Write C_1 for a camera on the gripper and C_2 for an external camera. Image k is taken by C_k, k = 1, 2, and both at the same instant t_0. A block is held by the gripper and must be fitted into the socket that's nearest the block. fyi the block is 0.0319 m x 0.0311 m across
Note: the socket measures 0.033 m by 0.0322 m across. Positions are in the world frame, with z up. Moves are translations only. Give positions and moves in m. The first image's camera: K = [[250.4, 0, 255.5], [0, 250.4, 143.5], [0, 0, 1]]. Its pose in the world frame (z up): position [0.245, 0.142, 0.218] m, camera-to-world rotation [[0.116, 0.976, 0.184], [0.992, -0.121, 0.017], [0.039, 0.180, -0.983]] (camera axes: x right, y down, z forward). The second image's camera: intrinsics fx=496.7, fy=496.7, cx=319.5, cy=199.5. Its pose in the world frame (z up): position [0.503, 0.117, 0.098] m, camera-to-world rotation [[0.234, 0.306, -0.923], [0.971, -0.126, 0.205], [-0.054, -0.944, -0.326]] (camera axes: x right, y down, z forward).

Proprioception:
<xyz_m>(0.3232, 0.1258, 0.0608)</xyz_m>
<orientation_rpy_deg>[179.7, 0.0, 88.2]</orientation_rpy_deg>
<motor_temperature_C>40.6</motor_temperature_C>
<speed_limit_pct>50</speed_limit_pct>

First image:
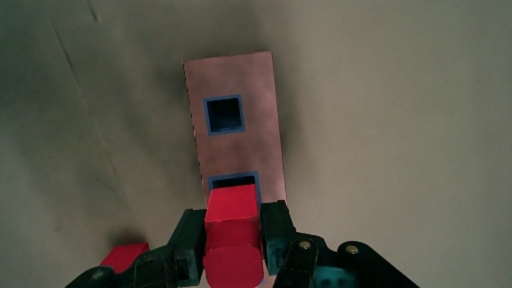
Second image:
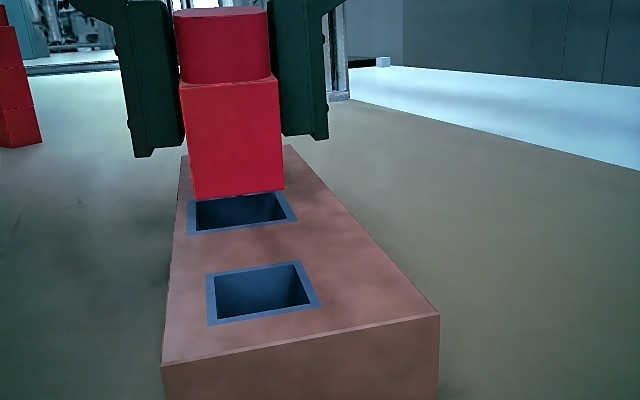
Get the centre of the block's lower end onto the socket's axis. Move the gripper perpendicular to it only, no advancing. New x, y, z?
(0.3227, 0.1251, 0.0608)

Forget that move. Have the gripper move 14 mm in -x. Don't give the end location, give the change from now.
(-0.0140, 0.0000, 0.0000)
